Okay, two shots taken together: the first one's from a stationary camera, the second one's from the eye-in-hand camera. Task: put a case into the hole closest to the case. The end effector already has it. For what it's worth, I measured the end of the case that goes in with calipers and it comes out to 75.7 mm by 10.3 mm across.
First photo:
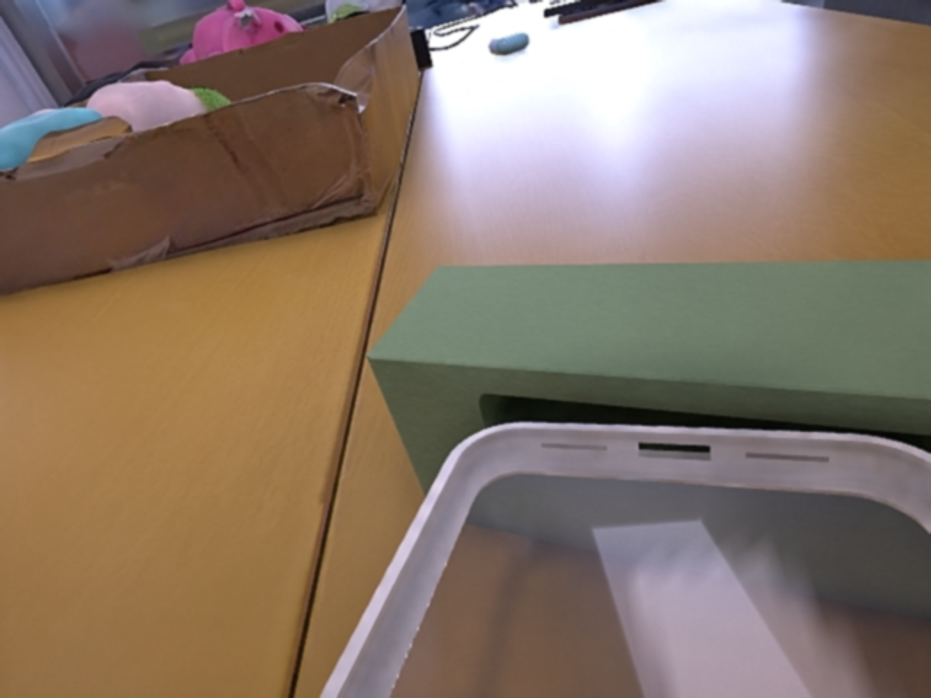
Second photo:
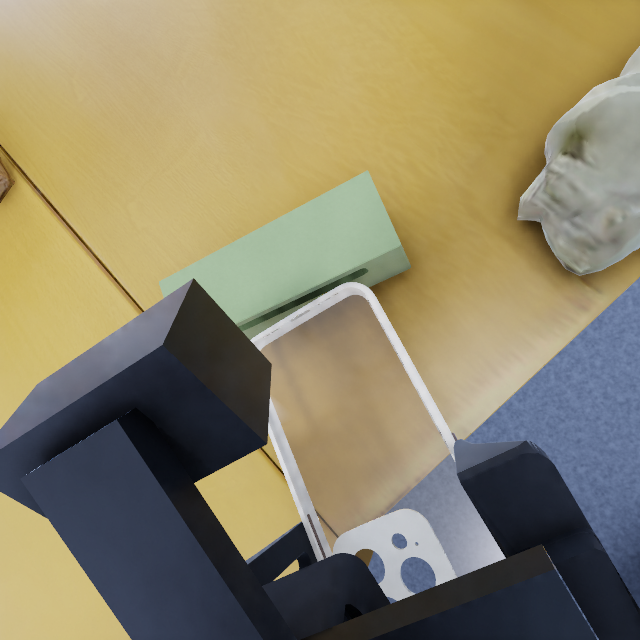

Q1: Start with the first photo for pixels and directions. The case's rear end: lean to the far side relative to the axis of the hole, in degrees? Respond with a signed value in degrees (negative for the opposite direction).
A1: -11

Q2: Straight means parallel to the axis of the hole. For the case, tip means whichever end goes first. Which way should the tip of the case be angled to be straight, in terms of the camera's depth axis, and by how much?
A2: Toward the camera, 11°

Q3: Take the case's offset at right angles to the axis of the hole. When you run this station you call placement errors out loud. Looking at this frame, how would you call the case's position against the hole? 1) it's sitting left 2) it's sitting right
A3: 1

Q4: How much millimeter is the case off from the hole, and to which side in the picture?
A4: 0.9 mm to the left

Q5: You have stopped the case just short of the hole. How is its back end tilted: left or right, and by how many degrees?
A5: Right, 5°

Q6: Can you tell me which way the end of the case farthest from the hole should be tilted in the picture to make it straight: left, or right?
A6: Left

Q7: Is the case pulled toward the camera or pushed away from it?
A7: pulled

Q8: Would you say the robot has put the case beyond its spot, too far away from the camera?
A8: No
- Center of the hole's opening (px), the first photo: (678, 439)
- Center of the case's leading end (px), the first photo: (672, 443)
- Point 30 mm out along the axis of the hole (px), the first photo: (657, 586)
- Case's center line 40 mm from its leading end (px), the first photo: (674, 659)
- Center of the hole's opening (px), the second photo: (297, 302)
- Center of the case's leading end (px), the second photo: (298, 312)
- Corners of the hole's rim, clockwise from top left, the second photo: (227, 331), (364, 267), (370, 272), (240, 332)
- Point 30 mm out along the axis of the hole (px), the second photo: (318, 356)
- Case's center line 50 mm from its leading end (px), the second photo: (339, 402)
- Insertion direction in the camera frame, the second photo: [-0.36, -0.92, 0.17]
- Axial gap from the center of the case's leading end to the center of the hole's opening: 6.0 mm
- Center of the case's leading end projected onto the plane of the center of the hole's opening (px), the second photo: (293, 301)
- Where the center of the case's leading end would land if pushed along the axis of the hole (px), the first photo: (676, 419)

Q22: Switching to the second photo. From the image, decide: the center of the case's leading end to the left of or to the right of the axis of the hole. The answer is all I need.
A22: Left

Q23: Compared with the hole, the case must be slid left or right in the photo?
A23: Right
